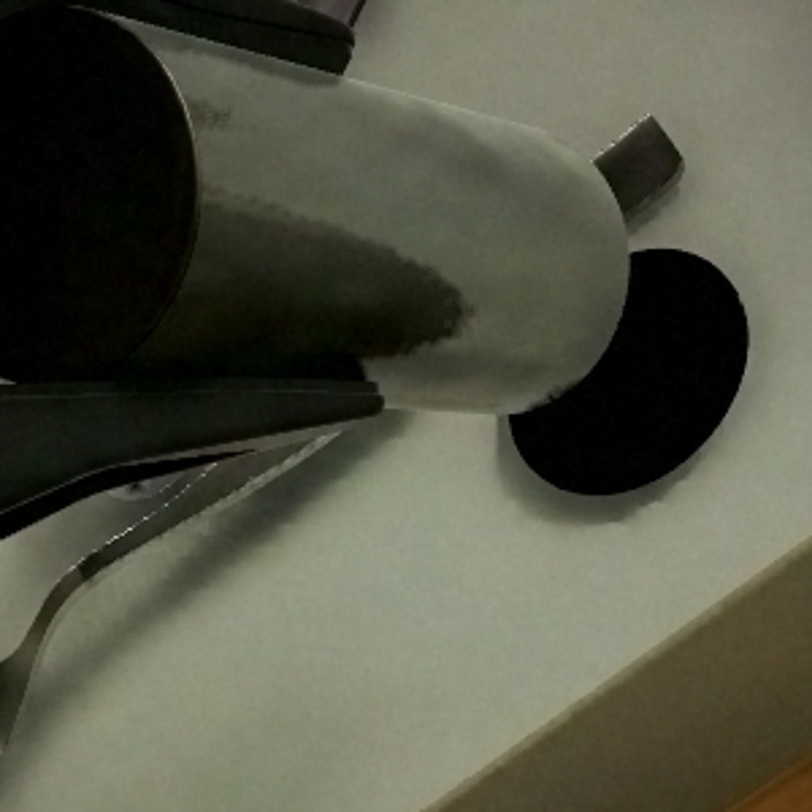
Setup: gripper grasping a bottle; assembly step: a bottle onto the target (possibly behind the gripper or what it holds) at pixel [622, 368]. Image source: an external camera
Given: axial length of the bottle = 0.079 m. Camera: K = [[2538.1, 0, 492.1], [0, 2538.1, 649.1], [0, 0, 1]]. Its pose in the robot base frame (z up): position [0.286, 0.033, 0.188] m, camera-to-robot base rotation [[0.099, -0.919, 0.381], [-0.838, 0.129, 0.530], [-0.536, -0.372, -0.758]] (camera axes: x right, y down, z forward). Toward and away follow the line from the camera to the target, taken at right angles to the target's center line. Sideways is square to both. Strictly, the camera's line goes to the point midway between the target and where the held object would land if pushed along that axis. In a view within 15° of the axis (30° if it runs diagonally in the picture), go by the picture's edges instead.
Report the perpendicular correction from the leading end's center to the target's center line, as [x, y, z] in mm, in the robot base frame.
[2.0, 0.3, 0.0]
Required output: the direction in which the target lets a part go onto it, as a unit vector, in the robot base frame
[0.00, 0.00, -1.00]
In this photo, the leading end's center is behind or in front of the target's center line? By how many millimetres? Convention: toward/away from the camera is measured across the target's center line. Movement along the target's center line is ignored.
1.6 mm in front
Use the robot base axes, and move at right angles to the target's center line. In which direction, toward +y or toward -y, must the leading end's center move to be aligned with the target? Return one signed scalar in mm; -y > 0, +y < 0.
-0.3
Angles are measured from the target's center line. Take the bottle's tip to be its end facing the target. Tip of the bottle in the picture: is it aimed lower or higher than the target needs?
higher
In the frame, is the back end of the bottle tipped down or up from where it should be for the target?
down
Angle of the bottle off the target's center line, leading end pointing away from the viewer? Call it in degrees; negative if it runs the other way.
20
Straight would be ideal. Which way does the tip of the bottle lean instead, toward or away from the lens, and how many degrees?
Away from the lens, 20°
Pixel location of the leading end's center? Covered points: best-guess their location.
[500, 270]
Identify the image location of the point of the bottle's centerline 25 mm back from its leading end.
[381, 251]
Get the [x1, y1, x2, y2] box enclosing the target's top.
[507, 247, 744, 492]
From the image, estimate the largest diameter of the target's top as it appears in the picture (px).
273
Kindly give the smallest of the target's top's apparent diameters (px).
200
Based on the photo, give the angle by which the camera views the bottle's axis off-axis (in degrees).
30
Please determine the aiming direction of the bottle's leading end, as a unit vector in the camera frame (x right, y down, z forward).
[0.49, -0.05, 0.87]
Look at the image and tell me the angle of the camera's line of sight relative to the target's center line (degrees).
42
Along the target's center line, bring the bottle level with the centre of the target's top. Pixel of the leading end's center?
[623, 382]
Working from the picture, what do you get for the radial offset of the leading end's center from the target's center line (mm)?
2.0
